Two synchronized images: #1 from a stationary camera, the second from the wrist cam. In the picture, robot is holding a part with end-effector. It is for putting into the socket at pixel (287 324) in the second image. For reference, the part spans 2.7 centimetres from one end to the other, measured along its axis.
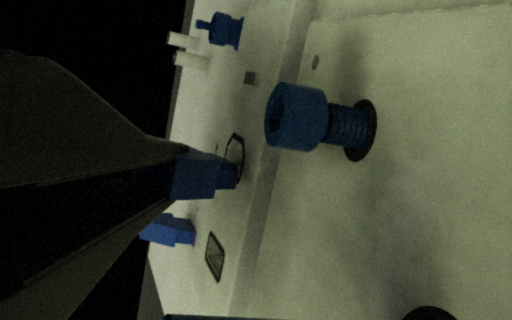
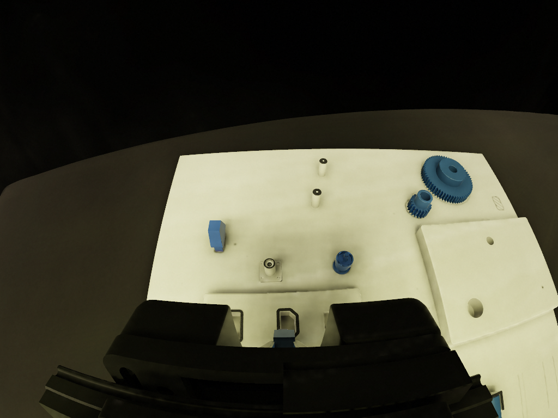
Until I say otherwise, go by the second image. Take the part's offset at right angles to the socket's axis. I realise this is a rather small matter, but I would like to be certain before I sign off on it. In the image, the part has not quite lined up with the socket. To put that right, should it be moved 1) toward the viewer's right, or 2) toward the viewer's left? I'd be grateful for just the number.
1
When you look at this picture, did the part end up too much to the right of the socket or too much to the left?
left
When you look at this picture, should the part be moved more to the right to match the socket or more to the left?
right
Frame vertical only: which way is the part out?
Toward the bottom
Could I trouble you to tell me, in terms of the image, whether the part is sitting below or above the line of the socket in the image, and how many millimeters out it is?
Below, 12.9 mm
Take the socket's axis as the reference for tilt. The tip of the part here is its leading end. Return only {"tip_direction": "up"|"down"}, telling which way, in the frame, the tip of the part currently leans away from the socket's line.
{"tip_direction": "up"}
